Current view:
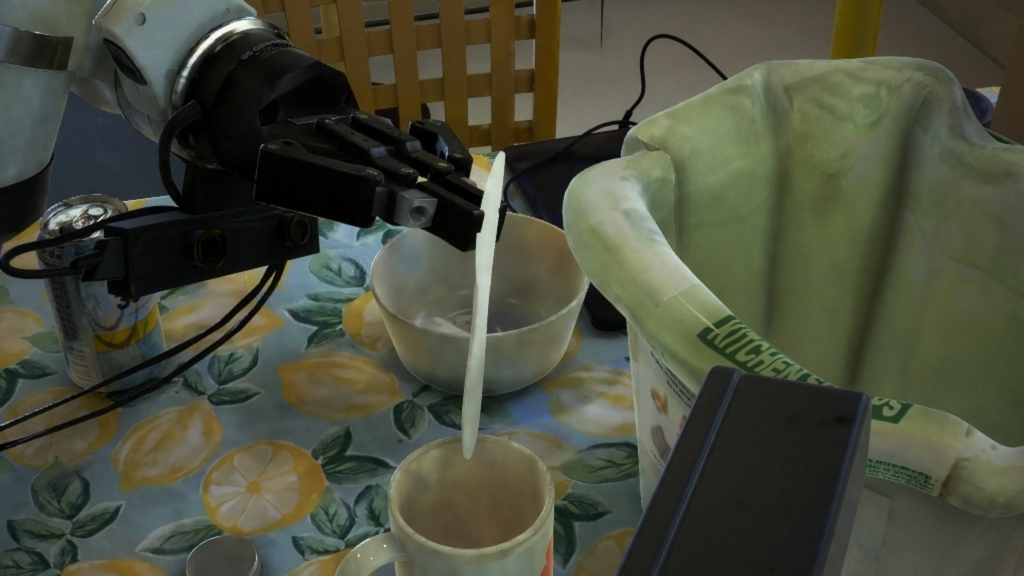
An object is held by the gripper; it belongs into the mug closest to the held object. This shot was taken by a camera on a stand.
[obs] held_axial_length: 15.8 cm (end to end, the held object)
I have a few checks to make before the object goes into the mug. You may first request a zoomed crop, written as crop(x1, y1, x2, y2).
crop(280, 266, 590, 576)
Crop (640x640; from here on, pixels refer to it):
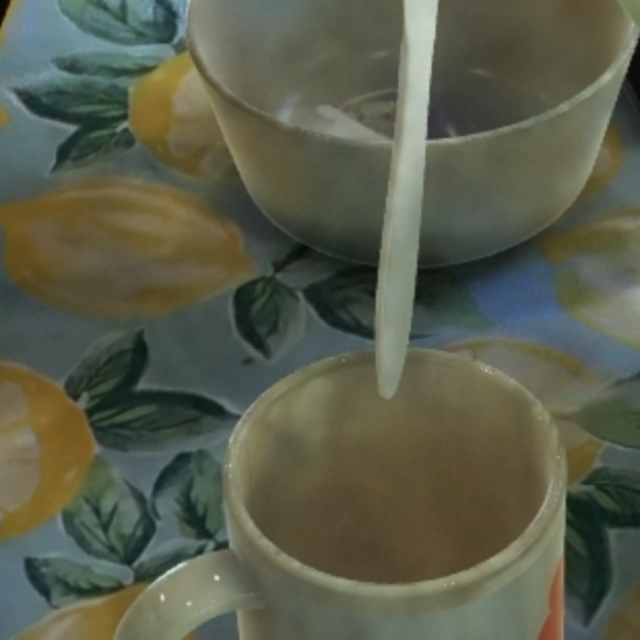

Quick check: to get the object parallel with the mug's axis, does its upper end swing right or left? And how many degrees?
7.0° left

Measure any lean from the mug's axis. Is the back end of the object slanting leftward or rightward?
It slants rightward.

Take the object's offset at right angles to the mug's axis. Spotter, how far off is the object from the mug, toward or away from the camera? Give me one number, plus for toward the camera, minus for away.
-12.9 mm

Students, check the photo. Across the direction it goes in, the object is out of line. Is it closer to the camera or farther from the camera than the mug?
Farther

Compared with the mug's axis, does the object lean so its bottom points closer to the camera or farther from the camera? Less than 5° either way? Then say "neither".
closer

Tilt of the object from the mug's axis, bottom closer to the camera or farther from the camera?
closer
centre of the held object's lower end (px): (387, 398)
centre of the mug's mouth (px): (394, 464)
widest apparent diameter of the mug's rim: 313 px
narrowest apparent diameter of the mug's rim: 224 px
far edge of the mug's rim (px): (389, 356)
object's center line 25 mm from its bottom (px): (395, 304)
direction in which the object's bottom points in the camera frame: [-0.09, 0.94, 0.32]
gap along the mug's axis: 0.0097 m
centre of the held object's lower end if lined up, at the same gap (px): (393, 435)
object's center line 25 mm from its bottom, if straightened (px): (383, 321)
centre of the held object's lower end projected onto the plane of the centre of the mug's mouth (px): (388, 427)
